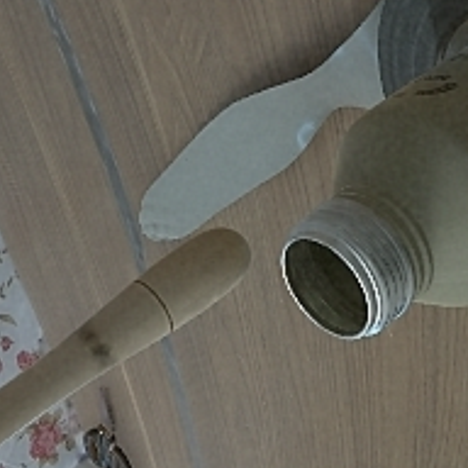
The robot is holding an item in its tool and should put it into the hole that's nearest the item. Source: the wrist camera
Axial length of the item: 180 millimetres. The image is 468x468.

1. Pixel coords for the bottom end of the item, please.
(243, 241)

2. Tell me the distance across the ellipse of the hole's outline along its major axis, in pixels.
111

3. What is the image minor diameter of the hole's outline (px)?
61

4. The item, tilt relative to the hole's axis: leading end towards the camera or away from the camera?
towards

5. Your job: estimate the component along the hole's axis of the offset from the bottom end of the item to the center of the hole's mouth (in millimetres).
8.6

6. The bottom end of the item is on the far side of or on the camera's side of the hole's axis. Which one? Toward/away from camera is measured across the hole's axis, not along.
far side

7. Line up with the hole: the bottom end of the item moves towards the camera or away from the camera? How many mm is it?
5.8 mm towards

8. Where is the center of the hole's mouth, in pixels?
(324, 288)

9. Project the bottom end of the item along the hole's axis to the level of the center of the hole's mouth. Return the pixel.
(263, 227)

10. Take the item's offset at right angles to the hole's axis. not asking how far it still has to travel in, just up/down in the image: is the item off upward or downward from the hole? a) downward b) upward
b

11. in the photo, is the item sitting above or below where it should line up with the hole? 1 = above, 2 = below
1

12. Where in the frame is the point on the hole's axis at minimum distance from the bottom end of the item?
(304, 304)

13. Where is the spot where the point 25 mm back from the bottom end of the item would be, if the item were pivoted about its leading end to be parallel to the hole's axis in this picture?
(179, 287)

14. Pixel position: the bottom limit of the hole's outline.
(356, 334)

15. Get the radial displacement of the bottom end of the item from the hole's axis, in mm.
23.8
